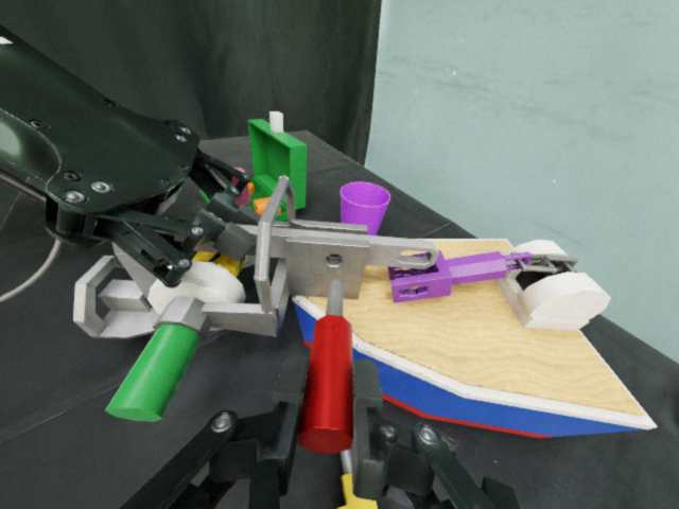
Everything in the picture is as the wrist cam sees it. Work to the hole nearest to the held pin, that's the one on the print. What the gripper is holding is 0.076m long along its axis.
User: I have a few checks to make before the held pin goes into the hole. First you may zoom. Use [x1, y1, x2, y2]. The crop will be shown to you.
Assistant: [260, 230, 370, 340]
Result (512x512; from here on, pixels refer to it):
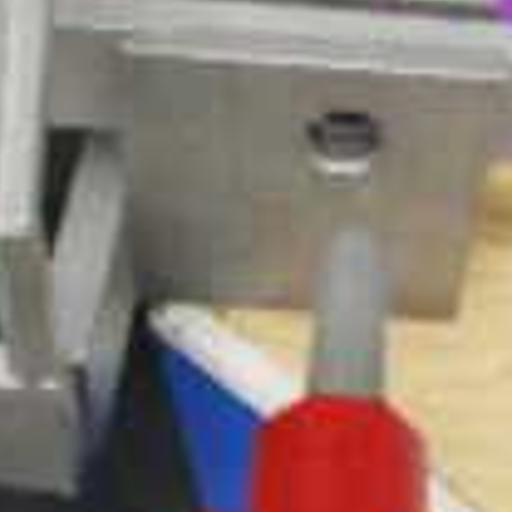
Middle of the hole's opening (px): (345, 142)
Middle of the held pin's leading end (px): (355, 241)
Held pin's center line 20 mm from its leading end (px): (347, 356)
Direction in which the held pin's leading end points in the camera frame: [0.03, -0.51, 0.86]
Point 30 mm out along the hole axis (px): (335, 326)
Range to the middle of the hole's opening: 14.7 cm
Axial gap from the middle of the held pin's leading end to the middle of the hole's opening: 17.4 mm
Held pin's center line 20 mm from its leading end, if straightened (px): (349, 382)
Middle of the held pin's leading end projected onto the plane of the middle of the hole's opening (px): (359, 141)
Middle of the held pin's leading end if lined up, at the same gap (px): (339, 241)

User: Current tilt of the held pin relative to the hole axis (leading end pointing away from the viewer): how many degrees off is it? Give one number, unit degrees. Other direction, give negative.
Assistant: 12

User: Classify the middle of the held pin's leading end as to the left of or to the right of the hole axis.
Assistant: Right

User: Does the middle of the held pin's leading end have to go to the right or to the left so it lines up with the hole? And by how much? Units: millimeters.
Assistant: 1.9 mm left

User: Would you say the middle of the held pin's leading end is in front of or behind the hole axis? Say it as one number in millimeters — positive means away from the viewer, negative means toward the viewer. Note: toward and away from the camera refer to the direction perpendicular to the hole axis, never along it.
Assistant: -0.2
